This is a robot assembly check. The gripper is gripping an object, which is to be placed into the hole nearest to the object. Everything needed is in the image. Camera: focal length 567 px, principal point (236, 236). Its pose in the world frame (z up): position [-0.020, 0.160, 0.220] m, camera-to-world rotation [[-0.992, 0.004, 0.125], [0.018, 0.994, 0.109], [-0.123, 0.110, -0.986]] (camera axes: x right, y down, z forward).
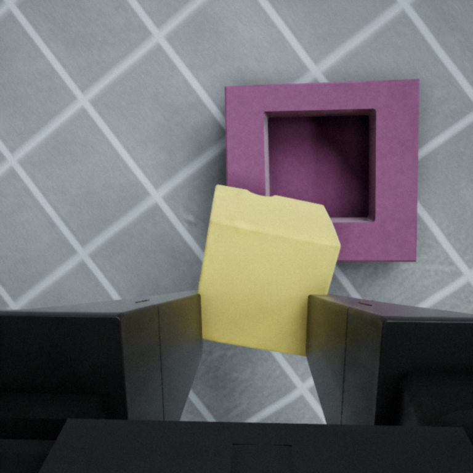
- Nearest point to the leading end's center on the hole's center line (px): (319, 166)
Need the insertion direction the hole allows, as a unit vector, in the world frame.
[0.00, 0.00, -1.00]
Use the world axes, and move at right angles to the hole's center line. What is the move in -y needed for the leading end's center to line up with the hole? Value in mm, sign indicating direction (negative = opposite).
+24
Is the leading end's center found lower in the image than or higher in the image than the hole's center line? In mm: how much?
25 mm lower
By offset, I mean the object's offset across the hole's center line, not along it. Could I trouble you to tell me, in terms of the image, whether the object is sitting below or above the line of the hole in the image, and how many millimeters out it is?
Below, 25 mm
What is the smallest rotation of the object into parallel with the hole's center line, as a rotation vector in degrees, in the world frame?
[16, 6, 0]
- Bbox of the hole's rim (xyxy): [263, 108, 376, 223]
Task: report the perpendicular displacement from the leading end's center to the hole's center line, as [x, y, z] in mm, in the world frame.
[-19.4, -24.5, 0.0]
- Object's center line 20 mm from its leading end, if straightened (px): (253, 252)
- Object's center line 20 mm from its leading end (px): (261, 271)
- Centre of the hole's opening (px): (319, 166)
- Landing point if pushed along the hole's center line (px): (261, 240)
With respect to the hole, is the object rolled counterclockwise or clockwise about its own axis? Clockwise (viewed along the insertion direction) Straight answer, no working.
Clockwise
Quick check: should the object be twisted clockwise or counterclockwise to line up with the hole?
counterclockwise
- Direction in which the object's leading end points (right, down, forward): [0.01, -0.37, 0.93]
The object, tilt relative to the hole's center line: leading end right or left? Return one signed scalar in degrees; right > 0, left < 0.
-7
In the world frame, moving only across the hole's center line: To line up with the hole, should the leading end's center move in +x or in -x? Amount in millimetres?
19 mm -x
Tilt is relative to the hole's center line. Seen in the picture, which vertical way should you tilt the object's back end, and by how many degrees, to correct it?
Up, 16°
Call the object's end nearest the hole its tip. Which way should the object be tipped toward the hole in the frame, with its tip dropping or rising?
dropping
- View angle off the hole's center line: 1 deg
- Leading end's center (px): (259, 244)
